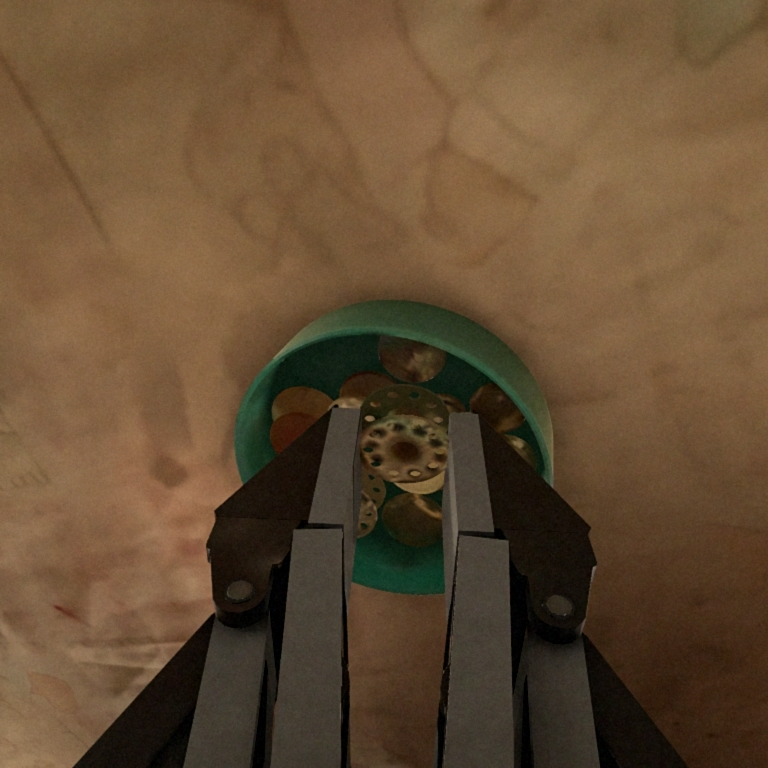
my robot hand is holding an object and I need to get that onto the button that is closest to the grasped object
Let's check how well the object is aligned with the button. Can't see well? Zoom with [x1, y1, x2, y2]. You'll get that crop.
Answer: [320, 300, 540, 520]
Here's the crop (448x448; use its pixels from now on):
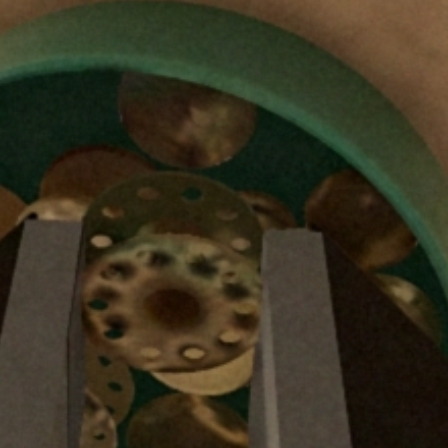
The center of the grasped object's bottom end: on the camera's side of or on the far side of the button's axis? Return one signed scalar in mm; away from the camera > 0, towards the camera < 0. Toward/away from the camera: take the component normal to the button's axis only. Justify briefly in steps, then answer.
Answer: Leading end at [170, 240], button at [184, 110]
Gap along the axis ≈ 23.4 mm
Pushed straight on, it lands at [209, 140]
Its miss has a component of 17.8 px away from the camera
Scale that way ≈ 6.86 px/mm
Offset = 17.8 / 6.86 = 2.6 mm
So: 2.6
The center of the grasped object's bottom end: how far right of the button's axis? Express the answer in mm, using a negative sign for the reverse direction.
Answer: 4.4
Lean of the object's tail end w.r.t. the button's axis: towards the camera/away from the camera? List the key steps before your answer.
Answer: Leading end at [170, 240]
10 mm back along its center line: [168, 303]
If it were straight, that would be at [150, 291]
The difference has a component of 6.4 px away from the camera
At about 7.5 px/mm, that's 6.4 / 7.5 = 0.9 mm
Its tail end leans asin(0.9 / 10) = 5° that way, so its leading end points towards the camera
So: away
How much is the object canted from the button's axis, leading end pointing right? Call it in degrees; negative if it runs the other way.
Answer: -13
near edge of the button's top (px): [208, 51]
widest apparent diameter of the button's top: 142 px
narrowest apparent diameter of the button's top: 122 px
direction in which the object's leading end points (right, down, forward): [0.05, -0.63, 0.77]
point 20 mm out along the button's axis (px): [148, 192]
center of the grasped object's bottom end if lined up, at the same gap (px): [141, 207]
